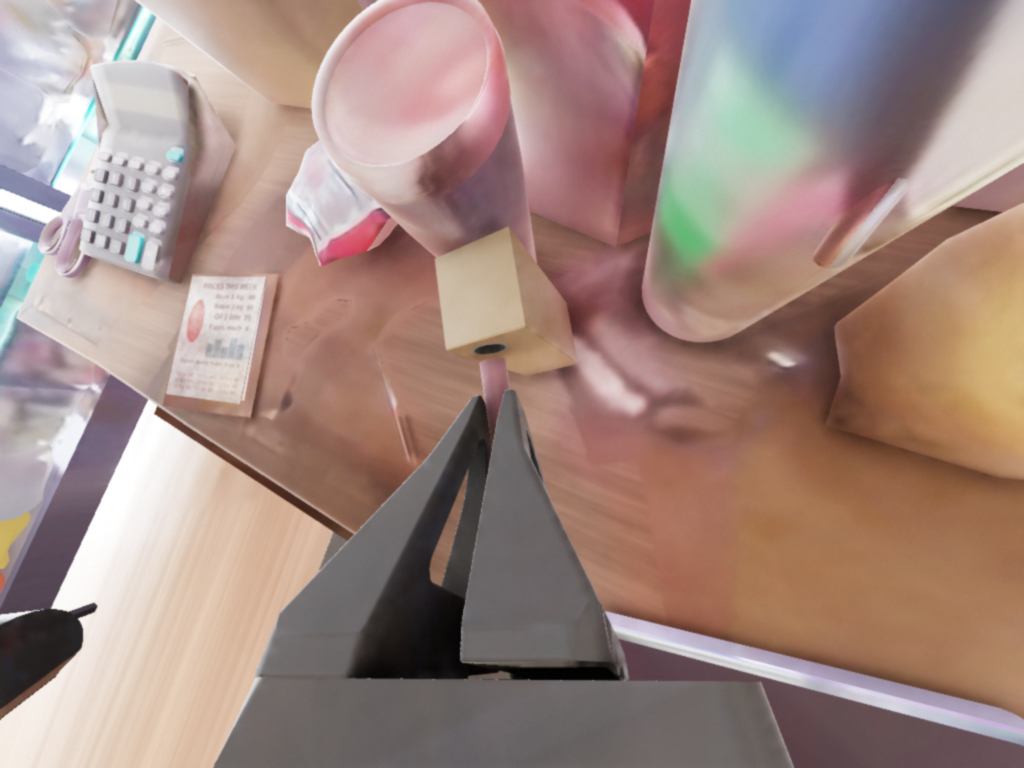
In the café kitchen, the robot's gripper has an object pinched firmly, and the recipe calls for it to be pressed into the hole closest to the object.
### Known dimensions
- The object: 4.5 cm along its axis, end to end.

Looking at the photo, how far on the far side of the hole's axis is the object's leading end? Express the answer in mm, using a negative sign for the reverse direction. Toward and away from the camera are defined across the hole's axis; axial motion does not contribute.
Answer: 5
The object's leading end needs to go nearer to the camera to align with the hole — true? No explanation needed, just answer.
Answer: Yes
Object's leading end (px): (492, 361)
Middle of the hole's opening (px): (489, 349)
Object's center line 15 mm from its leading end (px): (498, 400)
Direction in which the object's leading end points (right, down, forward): [-0.15, -0.97, 0.16]
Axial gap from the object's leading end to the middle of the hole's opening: 4 mm
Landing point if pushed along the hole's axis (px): (491, 352)
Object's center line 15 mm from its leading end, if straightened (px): (498, 400)
